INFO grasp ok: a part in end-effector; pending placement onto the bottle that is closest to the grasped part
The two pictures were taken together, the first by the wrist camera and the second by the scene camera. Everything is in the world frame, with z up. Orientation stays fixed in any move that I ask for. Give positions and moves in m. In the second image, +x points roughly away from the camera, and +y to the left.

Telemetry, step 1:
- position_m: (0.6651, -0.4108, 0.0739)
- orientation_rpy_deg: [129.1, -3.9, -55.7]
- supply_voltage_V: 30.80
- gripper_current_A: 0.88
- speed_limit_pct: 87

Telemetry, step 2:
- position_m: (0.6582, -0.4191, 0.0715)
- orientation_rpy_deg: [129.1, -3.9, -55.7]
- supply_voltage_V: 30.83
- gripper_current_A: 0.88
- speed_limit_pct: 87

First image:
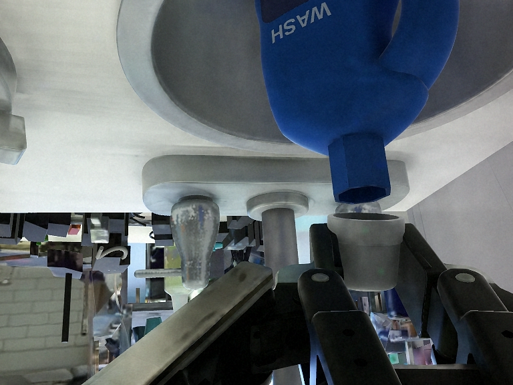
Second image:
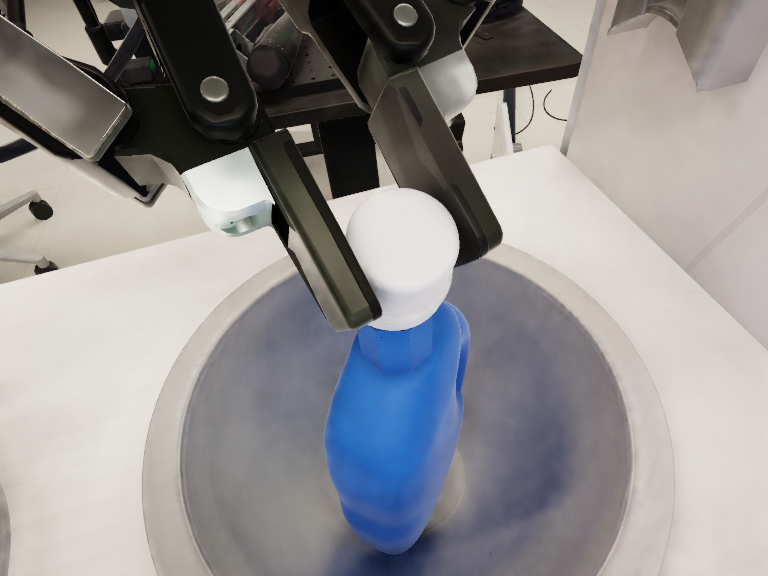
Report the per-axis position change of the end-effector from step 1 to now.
(-0.0069, -0.0083, -0.0024)
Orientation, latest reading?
[129.1, -3.9, -55.7]
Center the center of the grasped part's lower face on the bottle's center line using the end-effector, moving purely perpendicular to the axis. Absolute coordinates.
(0.6581, -0.4191, 0.0715)
